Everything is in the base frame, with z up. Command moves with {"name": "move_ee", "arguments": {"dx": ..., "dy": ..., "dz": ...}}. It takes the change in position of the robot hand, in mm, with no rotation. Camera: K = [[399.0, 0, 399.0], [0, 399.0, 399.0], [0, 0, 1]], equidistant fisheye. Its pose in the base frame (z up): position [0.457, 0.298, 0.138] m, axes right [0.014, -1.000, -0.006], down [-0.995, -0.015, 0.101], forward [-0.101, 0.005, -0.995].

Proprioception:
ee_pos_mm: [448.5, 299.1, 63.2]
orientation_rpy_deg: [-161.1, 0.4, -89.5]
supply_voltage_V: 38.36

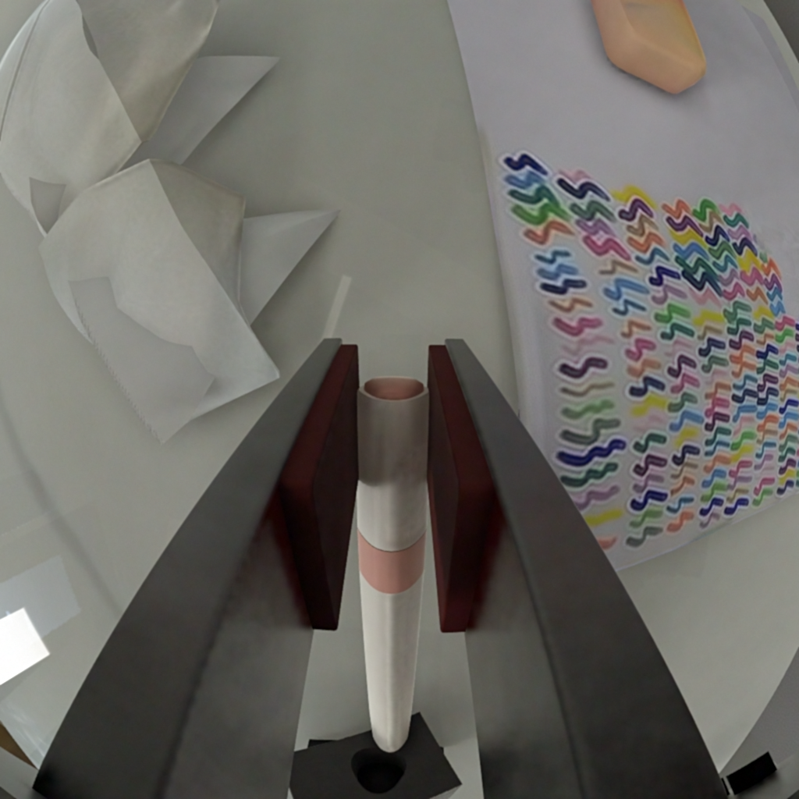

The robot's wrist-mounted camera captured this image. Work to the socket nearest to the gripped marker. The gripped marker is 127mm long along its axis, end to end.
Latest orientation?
[-161.1, 0.4, -89.5]
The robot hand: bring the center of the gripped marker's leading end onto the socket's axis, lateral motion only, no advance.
{"name": "move_ee", "arguments": {"dx": -4.1, "dy": 3.7, "dz": 11.6}}
